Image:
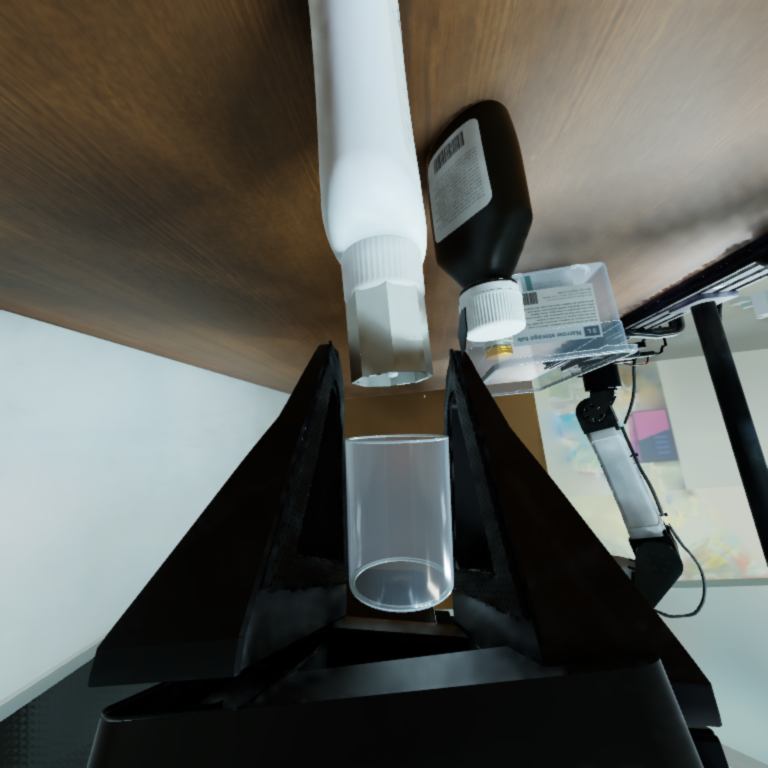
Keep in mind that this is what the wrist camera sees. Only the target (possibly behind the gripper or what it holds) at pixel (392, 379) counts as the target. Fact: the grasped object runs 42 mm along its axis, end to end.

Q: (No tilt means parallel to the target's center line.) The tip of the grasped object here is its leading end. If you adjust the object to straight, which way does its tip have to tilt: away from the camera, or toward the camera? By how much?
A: Away from the camera, 3 degrees
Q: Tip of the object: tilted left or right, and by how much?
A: Right by 4°
